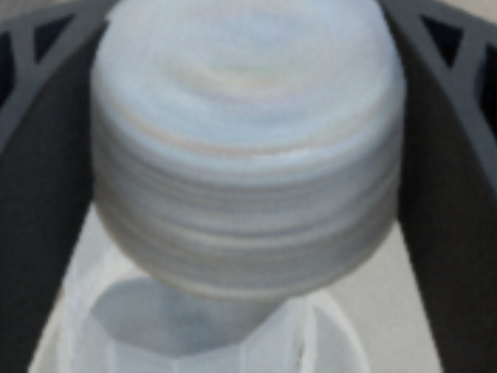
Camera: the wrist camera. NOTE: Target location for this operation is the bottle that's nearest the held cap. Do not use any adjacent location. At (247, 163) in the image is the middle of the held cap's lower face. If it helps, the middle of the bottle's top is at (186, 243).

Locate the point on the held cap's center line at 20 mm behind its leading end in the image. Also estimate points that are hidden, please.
(249, 41)
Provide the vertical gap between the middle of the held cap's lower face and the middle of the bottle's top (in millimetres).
16.6 mm
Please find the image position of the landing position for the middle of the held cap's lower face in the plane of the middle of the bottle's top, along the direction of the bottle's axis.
(246, 248)
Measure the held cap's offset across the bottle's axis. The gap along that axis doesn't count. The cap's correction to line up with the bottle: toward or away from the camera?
Away
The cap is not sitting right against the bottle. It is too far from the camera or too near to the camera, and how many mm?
Too near to the camera, by 1.1 mm.
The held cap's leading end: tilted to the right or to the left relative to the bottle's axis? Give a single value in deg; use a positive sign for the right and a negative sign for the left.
0
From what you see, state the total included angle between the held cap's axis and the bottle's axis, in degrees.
1 deg
